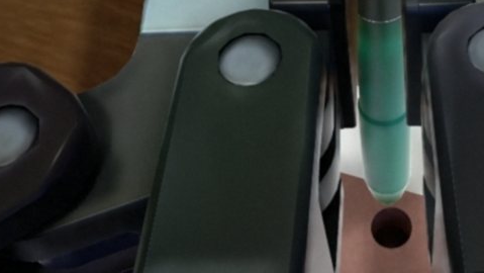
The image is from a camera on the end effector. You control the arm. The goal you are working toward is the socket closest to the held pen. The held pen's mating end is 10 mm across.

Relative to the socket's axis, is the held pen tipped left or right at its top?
Left
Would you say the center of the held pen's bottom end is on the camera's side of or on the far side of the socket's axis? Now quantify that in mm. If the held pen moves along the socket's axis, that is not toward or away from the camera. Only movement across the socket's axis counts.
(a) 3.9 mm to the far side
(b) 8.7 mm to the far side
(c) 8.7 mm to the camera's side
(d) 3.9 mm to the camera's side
d
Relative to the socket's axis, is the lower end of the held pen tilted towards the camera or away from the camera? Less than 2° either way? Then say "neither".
Towards
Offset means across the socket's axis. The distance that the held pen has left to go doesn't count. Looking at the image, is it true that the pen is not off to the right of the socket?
Yes
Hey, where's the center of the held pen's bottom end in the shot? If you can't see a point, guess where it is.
(388, 199)
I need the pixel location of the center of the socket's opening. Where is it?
(391, 227)
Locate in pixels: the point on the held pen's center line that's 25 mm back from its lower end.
(386, 146)
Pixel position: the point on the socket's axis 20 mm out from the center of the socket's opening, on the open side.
(393, 203)
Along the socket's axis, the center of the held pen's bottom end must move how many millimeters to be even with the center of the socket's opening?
34.8 mm
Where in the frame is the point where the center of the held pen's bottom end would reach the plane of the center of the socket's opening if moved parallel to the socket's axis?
(386, 242)
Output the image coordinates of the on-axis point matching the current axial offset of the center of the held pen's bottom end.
(394, 183)
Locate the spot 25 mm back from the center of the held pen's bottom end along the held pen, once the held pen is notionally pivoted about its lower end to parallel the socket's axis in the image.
(390, 160)
